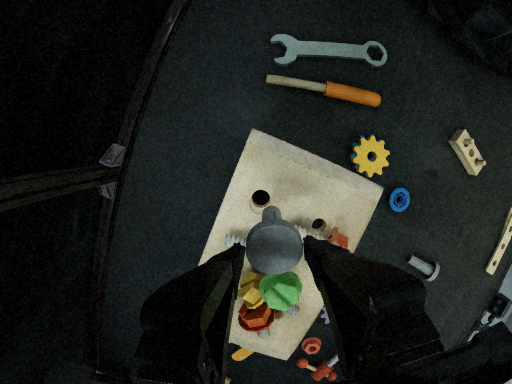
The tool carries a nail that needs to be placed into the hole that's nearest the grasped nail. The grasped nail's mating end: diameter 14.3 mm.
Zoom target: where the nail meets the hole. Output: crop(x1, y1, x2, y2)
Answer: crop(220, 170, 320, 270)
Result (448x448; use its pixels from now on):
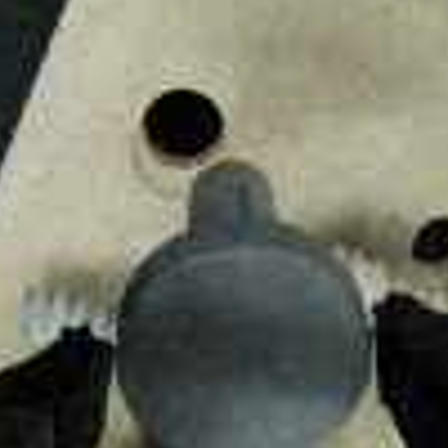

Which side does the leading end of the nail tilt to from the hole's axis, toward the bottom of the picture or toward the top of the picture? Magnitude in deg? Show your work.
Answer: Leading end at (230, 197)
50 mm back along its center line: (243, 348)
If it were straight, that would be at (240, 291)
The difference has a component of 59.7 px toward the bottom of the picture
At about 7.45 px/mm, that's 59.7 / 7.45 = 8.0 mm
Its back end leans asin(8.0 / 50) = 9° that way, so its leading end points toward the top of the picture
Answer: 9 degrees up

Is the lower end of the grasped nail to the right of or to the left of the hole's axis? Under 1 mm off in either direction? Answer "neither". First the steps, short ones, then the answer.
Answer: Leading end at (230, 197), hole at (182, 129)
Gap along the axis ≈ 23.0 mm
Pushed straight in, it lands at (227, 168)
Its miss has a component of 45.8 px to the right
Scale that way ≈ 5.42 px/mm
Offset = 45.8 / 5.42 = 8.5 mm
Answer: right

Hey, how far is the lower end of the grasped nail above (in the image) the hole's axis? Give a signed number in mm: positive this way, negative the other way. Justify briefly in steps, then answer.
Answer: Leading end at (230, 197), hole at (182, 129)
Gap along the axis ≈ 23.0 mm
Pushed straight in, it lands at (227, 168)
Its miss has a component of 38.2 px toward the bottom of the picture
Scale that way ≈ 5.31 px/mm
Offset = 38.2 / 5.31 = 7.2 mm
Answer: -7.2

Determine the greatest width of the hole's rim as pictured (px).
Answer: 84

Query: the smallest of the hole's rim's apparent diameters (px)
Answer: 81

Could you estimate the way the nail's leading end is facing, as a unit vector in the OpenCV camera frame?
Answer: [0.02, -0.31, 0.95]

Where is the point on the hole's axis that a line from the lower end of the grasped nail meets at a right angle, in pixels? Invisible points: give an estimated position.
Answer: (179, 154)
